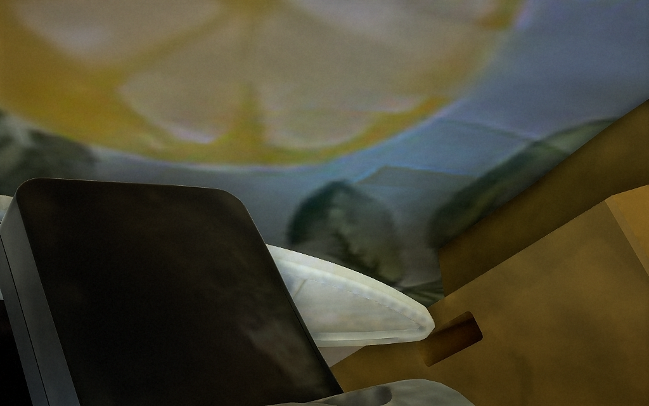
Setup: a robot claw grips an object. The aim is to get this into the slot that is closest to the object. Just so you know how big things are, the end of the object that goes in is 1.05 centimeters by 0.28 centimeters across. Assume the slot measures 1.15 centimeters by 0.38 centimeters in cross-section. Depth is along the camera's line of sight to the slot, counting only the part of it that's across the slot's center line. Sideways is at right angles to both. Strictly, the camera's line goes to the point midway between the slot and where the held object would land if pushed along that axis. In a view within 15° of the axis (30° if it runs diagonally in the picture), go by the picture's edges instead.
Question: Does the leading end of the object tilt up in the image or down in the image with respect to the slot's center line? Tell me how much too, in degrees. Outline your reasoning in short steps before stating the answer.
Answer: Leading end at [427, 324]
10 mm back along its center line: [364, 313]
If it were straight, that would be at [368, 347]
The difference has a component of 33.1 px up in the image
At about 8.79 px/mm, that's 33.1 / 8.79 = 3.8 mm
Its back end leans asin(3.8 / 10) = 22° that way, so its leading end points down in the image
Answer: down, 22°

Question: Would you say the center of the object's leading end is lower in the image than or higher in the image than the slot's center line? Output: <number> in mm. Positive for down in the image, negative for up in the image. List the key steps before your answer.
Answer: Leading end at [427, 324], slot at [447, 340]
Gap along the axis ≈ 2.8 mm
Pushed straight in, it lands at [443, 318]
Its miss has a component of 21.3 px up in the image
Scale that way ≈ 8.16 px/mm
Offset = 21.3 / 8.16 = 2.6 mm
Answer: -2.6

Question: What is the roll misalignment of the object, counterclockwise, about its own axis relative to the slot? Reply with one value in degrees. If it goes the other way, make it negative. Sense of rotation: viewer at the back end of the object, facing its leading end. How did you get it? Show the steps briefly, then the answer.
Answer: Across its leading end, its midline runs from [419, 335] to [436, 313]
Matched to the slot, that would run from [417, 330] to [438, 319]
So it's rolled about 23° counterclockwise
Answer: 23
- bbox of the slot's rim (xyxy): [414, 309, 484, 368]
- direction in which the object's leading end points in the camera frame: [0.81, 0.21, 0.55]
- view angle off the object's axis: 48°
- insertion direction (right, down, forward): [0.76, -0.17, 0.62]
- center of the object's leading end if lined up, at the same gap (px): [432, 346]
